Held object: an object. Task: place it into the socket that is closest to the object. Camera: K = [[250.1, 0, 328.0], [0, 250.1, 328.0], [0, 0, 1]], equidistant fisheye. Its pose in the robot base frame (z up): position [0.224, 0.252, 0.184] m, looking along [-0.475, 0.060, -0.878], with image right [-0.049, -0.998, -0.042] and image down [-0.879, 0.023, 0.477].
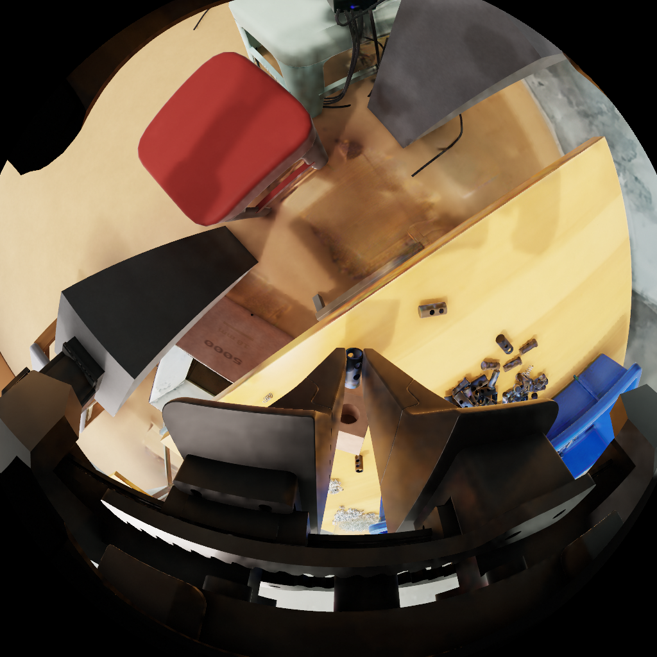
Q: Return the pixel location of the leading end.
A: (351, 383)
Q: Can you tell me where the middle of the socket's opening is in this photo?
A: (347, 413)
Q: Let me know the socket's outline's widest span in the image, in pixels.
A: 24 px
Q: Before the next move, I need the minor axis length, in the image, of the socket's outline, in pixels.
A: 20 px
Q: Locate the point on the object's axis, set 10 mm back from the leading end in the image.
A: (352, 367)
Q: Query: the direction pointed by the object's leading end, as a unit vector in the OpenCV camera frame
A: [-0.01, 0.85, 0.53]
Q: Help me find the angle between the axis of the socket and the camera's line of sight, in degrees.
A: 30°
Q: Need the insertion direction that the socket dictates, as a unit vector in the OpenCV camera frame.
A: [0.00, 0.76, 0.65]
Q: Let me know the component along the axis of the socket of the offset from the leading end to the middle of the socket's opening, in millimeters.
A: 13.9 mm
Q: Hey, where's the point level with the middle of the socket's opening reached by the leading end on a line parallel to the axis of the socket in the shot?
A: (349, 399)
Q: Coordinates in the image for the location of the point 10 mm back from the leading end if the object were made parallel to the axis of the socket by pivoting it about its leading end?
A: (353, 369)
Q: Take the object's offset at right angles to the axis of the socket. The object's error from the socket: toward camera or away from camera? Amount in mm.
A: Away from camera, 8.9 mm.
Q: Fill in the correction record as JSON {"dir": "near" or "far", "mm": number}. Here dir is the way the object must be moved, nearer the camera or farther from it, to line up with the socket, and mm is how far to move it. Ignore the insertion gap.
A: {"dir": "near", "mm": 8.9}
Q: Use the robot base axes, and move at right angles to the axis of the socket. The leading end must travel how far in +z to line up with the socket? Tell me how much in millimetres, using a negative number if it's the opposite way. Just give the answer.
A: 8.7
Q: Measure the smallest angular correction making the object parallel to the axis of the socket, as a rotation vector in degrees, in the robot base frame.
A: [-1, -9, 0]
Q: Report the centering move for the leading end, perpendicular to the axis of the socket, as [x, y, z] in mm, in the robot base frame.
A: [-1.8, 1.0, 8.7]
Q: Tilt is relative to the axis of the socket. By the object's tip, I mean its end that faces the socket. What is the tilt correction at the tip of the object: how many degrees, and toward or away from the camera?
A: 8° away from the camera
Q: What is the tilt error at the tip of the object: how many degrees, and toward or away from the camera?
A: 8° toward the camera
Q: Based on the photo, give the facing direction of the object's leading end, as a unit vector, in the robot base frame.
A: [-1.00, 0.06, -0.06]
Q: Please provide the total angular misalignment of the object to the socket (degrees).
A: 9°
